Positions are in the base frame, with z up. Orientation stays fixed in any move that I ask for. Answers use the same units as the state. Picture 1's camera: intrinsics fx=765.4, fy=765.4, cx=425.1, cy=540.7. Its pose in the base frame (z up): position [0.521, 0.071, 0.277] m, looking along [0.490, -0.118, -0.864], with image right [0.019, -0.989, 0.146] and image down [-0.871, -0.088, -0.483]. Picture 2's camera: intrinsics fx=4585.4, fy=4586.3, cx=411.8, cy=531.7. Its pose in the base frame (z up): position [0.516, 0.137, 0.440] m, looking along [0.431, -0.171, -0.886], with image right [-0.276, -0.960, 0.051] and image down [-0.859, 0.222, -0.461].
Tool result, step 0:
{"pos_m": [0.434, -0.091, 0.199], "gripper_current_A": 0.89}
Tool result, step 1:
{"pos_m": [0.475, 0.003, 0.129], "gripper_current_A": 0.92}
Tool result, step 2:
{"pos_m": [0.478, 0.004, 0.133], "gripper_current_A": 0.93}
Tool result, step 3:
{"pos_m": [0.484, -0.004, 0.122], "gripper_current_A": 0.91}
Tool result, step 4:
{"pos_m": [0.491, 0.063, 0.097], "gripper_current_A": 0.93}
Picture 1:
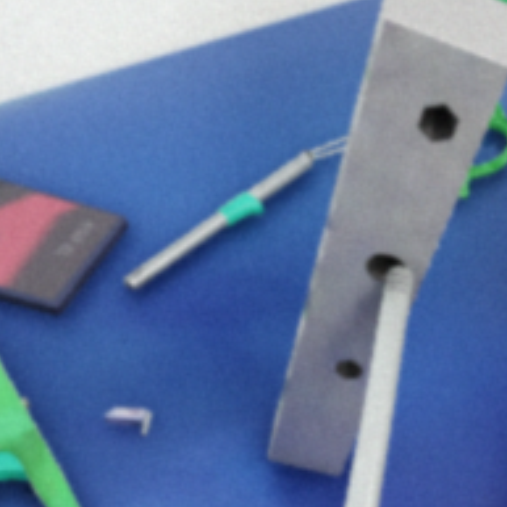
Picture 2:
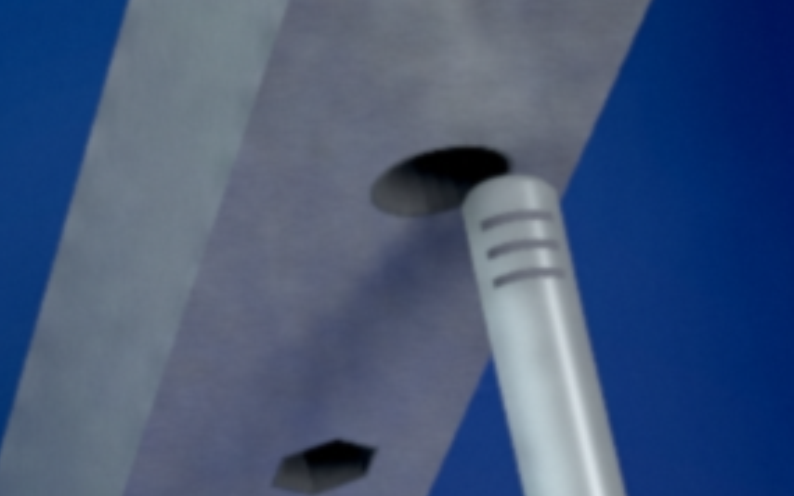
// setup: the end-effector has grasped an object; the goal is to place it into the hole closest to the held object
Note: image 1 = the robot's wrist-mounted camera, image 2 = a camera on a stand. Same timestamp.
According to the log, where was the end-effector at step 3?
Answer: [0.484, -0.004, 0.122]

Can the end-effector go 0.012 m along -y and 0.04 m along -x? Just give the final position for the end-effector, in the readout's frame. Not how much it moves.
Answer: [0.451, 0.051, 0.097]

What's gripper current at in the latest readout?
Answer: 0.93 A
